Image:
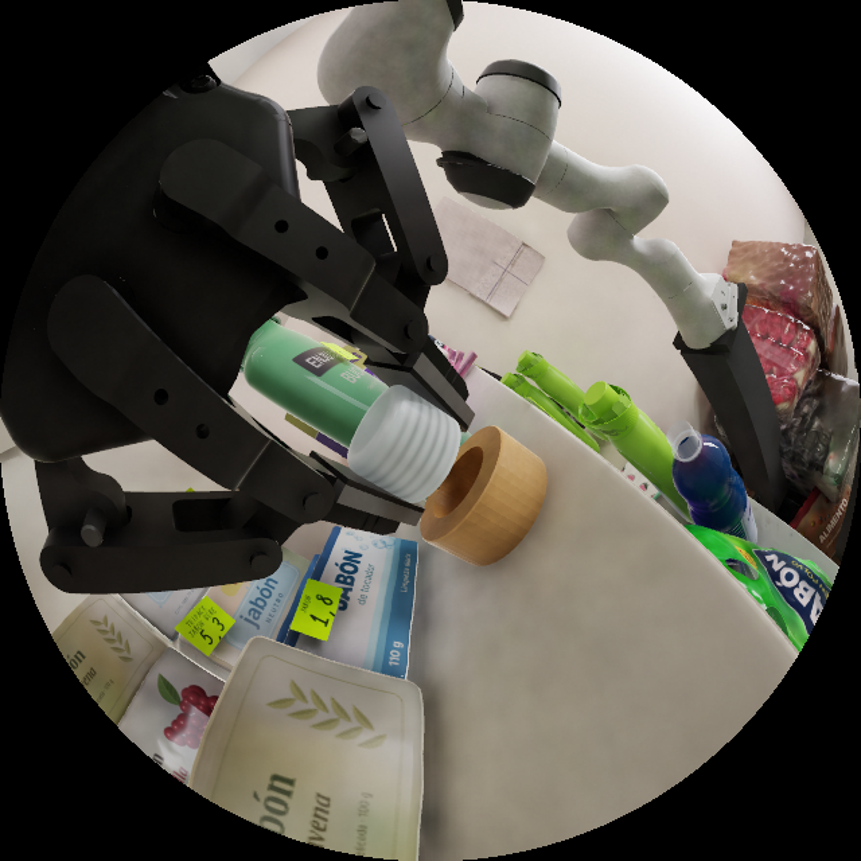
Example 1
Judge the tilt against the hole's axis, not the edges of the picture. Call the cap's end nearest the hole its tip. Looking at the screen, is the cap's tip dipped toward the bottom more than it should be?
No
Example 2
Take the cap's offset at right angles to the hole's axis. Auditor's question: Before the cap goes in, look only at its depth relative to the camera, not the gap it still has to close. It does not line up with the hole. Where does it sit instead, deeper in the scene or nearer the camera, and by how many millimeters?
Nearer the camera, 13.7 mm
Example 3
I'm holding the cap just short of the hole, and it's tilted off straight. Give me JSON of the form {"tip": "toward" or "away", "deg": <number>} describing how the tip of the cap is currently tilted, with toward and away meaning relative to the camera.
{"tip": "away", "deg": 14}
